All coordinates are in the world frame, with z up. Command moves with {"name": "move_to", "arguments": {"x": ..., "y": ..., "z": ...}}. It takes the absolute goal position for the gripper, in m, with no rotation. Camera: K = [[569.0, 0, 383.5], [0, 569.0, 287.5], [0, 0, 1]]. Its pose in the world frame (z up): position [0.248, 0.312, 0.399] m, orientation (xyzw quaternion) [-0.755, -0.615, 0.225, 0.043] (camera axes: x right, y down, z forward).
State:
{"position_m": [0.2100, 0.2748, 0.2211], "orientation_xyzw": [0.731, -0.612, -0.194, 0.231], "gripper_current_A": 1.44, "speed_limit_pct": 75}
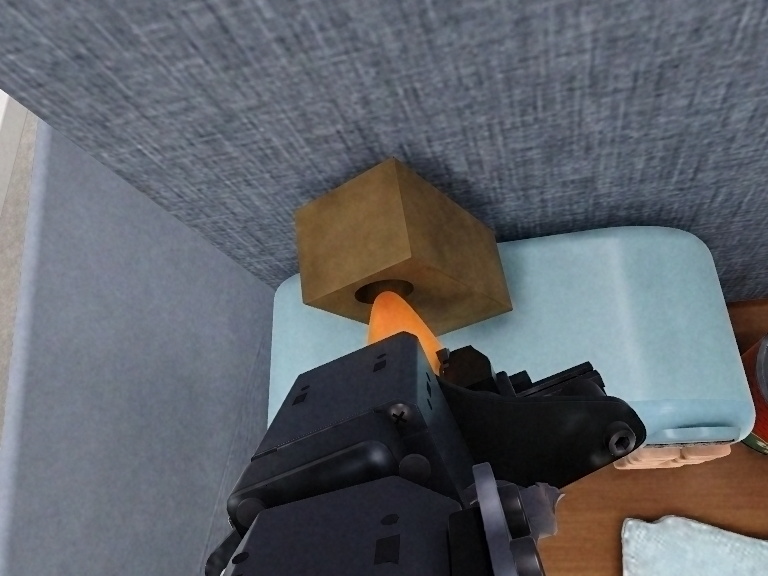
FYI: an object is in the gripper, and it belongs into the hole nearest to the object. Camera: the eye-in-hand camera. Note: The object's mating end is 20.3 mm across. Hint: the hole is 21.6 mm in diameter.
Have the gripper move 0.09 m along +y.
{"name": "move_to", "arguments": {"x": 0.2100, "y": 0.3648, "z": 0.2211}}
